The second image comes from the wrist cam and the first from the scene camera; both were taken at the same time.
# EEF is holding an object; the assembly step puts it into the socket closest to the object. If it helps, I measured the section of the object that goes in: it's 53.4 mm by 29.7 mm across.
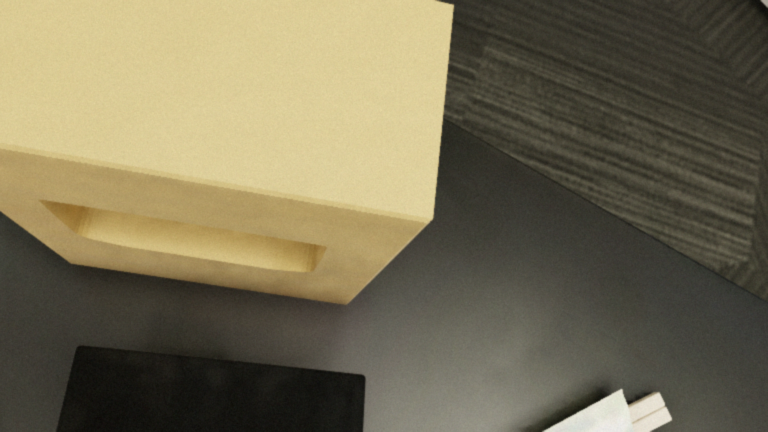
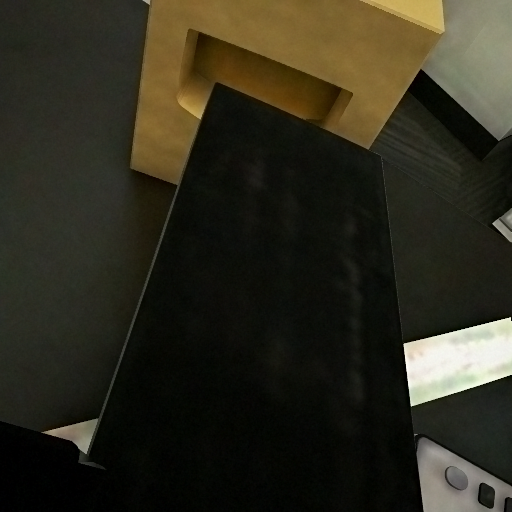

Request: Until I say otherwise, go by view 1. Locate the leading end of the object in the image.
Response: [224, 369]
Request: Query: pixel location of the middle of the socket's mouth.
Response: [194, 242]
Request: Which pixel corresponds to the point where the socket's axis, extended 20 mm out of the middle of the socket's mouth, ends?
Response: [174, 332]
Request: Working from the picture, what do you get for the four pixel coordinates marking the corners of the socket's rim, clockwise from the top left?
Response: [36, 198], [327, 246], [313, 275], [80, 239]
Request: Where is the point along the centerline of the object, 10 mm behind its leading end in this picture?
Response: [217, 420]
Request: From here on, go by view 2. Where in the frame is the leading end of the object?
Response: [281, 156]
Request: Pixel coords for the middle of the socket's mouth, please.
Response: [258, 100]
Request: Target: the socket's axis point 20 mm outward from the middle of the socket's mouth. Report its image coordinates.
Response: [246, 137]
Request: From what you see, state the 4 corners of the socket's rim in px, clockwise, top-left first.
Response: [188, 26], [354, 92], [316, 162], [172, 108]
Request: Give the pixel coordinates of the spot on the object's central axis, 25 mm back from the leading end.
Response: [274, 209]
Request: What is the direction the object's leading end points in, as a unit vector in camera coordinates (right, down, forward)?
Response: [0.11, -0.72, 0.69]
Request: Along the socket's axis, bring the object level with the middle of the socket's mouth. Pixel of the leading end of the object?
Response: [293, 106]
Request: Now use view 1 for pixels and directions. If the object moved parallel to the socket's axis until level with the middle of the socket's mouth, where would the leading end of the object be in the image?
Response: [248, 248]
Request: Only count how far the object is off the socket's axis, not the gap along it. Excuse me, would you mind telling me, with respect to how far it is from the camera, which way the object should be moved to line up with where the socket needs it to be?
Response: Farther from the camera
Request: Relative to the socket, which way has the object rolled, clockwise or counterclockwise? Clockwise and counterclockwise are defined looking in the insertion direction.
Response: clockwise
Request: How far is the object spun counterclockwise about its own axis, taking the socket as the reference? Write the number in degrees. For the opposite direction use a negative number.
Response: -5
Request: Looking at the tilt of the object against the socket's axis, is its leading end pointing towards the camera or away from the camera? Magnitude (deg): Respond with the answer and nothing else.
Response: 7° away
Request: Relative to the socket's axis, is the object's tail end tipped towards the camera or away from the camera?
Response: towards
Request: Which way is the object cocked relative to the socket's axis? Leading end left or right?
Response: left
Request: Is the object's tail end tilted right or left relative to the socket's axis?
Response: right
